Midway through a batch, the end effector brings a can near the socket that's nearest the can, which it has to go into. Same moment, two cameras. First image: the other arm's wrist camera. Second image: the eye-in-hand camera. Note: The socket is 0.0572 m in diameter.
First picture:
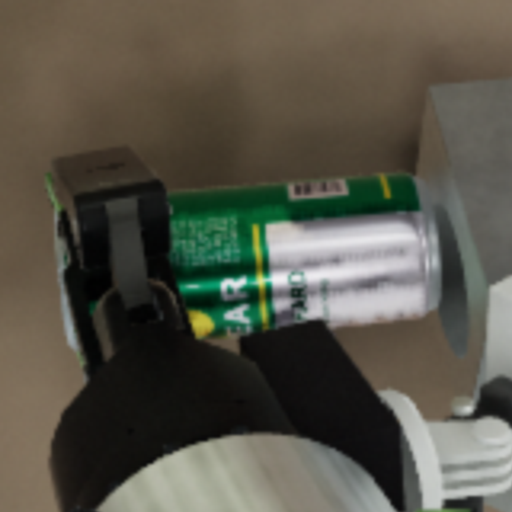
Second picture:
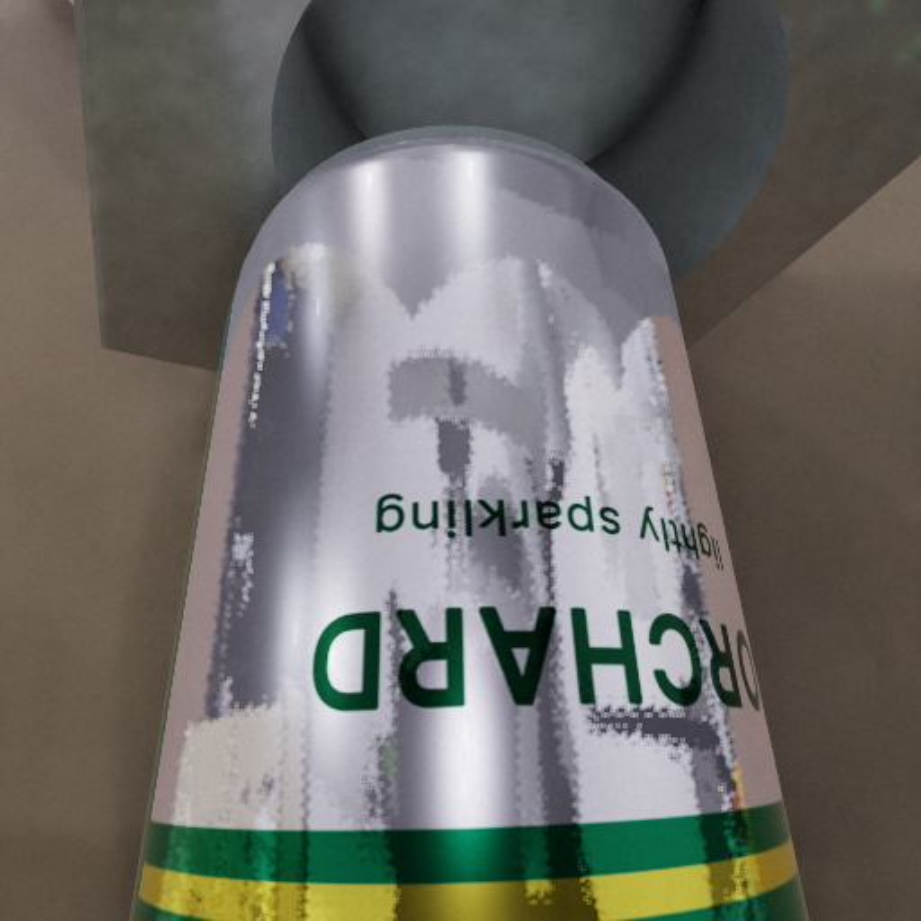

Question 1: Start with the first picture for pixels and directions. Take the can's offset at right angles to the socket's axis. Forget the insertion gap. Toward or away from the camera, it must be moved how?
Toward the camera

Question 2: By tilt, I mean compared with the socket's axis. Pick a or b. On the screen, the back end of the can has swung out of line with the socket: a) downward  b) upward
b

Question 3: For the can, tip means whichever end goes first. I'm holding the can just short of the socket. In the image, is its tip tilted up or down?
Down

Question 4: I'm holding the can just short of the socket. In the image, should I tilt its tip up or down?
Up

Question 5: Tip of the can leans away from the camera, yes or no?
No

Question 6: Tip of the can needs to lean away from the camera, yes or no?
Yes

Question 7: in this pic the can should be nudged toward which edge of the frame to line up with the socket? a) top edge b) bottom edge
b

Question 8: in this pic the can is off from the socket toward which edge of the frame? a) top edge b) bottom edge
a
